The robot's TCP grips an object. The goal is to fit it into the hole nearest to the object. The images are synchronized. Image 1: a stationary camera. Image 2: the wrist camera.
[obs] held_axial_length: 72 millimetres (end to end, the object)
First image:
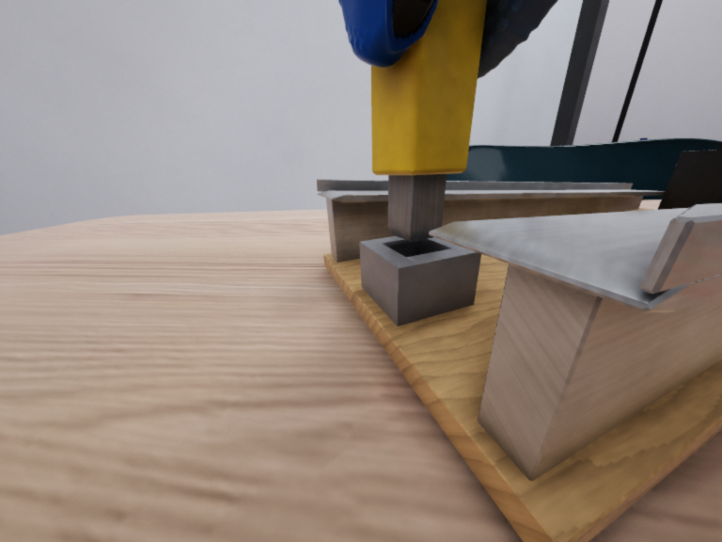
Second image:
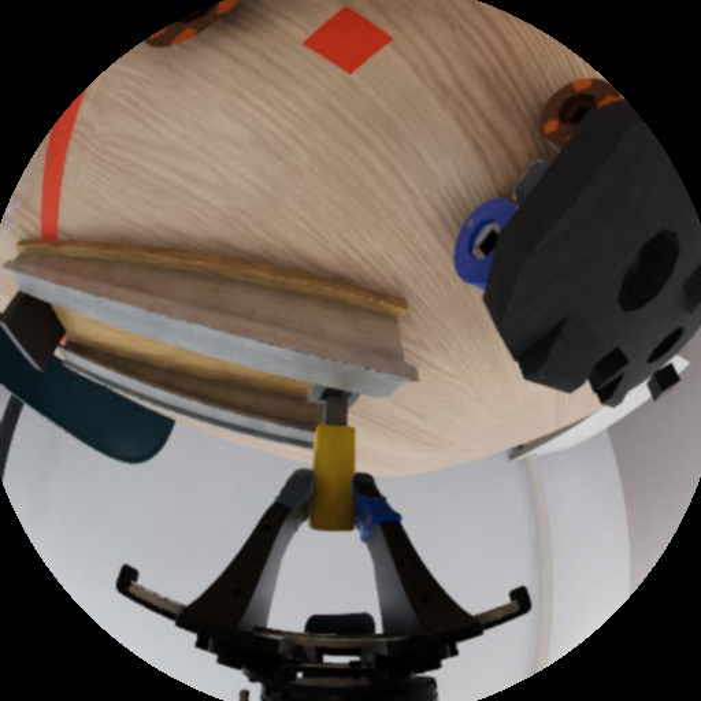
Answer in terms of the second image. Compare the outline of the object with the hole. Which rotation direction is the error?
Counterclockwise

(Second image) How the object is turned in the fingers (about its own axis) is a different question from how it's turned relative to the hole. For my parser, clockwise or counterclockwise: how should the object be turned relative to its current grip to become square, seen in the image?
counterclockwise

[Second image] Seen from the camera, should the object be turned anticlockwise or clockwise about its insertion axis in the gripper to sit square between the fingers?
Anticlockwise
